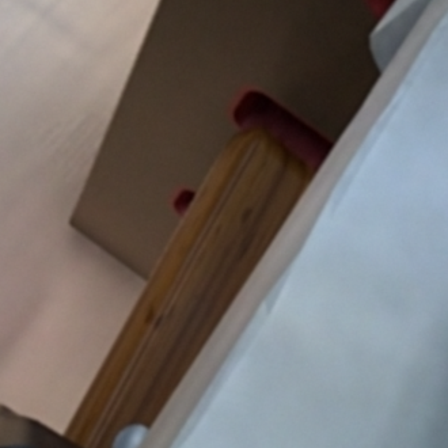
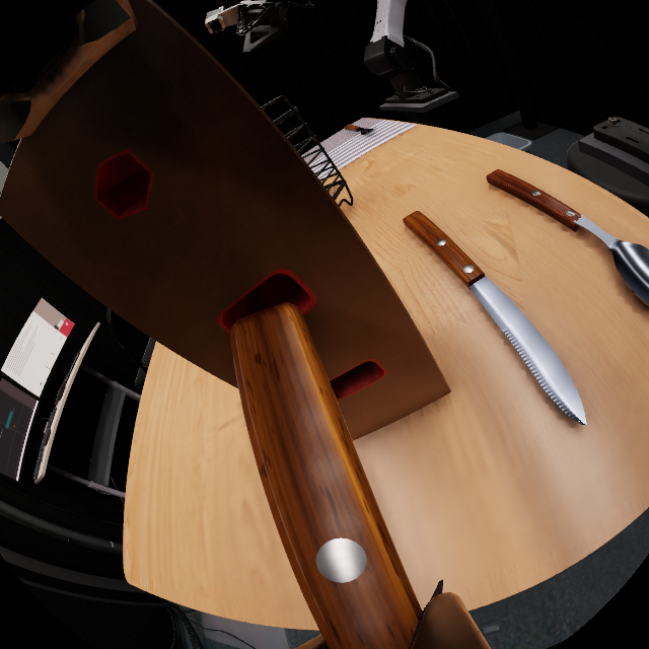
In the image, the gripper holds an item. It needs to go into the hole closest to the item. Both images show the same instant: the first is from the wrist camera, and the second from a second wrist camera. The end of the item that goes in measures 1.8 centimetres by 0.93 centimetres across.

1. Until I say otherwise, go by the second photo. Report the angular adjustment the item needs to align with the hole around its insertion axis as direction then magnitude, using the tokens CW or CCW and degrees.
CCW 24

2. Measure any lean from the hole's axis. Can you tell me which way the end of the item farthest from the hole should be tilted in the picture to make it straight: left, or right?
Left
